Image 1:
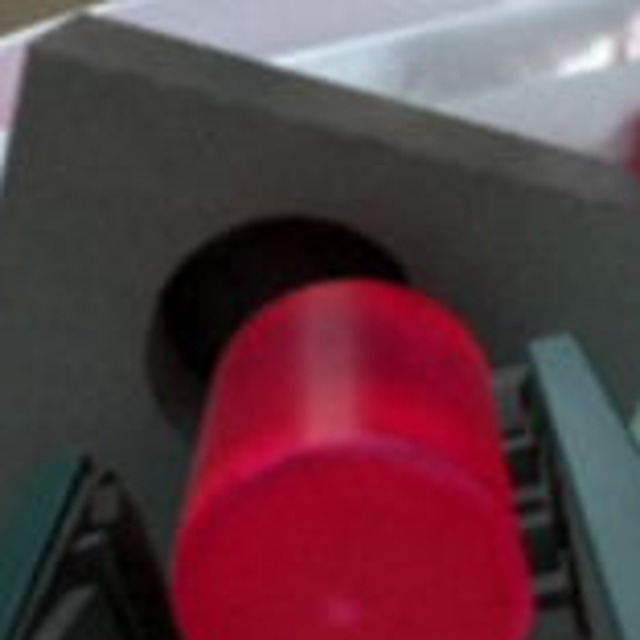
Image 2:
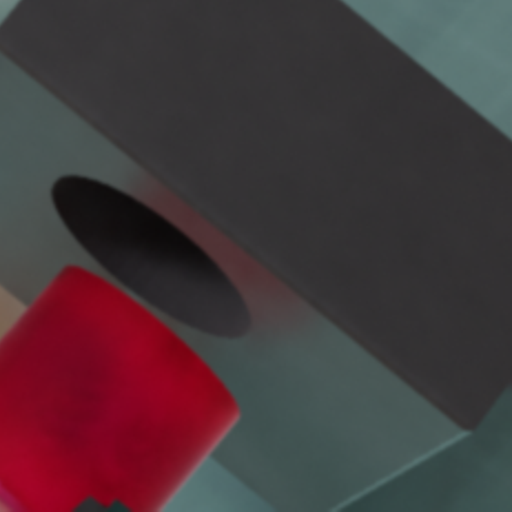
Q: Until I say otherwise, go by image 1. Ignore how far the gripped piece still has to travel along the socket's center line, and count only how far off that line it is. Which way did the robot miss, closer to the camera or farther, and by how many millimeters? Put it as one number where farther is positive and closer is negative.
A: +3.1 mm
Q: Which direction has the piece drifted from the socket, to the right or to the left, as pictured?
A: It has drifted to the right.
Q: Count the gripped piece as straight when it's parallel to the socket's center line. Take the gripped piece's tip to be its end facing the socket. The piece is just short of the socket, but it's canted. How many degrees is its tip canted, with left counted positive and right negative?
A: -5.0°
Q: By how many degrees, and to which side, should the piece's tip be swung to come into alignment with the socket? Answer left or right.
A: 5.0 degrees, left
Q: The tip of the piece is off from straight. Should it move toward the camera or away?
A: away
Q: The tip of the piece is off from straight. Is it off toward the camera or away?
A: toward
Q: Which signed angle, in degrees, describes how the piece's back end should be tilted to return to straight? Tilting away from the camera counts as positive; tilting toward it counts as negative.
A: -5.0°
